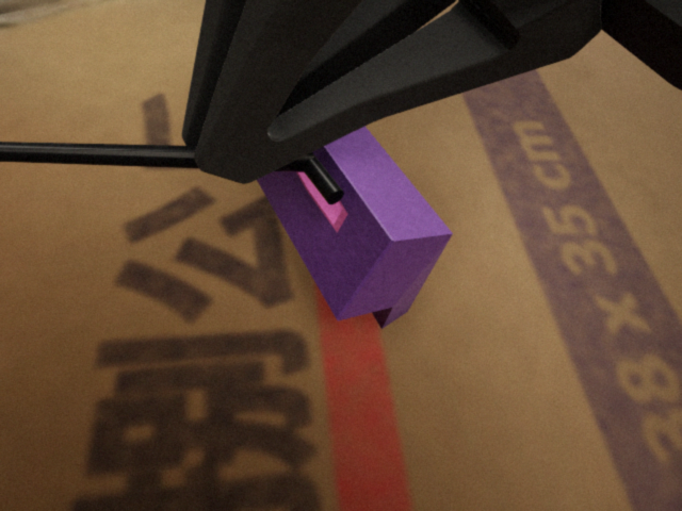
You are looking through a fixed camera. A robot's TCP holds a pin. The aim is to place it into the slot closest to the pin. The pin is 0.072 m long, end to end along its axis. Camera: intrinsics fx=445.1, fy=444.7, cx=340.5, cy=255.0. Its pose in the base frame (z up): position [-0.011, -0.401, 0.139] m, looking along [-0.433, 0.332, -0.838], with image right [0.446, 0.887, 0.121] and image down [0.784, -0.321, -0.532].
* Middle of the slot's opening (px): [312, 179]
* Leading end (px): [313, 160]
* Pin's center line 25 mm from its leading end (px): [228, 158]
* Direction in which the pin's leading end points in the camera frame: [0.71, -0.13, 0.69]
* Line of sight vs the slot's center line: 55 degrees
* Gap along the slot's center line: 2.9 mm
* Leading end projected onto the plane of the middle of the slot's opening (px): [322, 160]
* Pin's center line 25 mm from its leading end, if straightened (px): [222, 158]

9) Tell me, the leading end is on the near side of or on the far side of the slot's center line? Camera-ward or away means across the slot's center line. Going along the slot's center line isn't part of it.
Near side

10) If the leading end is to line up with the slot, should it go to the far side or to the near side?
Far side

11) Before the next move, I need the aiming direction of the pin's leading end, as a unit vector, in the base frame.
[-0.08, 0.90, -0.43]

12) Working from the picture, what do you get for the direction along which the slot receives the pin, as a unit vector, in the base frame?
[0.00, 0.93, -0.36]

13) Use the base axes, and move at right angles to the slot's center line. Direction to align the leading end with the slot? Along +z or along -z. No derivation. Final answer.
-z

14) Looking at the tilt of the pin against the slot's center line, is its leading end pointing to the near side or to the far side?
Far side

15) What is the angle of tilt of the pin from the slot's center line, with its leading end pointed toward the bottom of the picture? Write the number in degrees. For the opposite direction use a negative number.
0
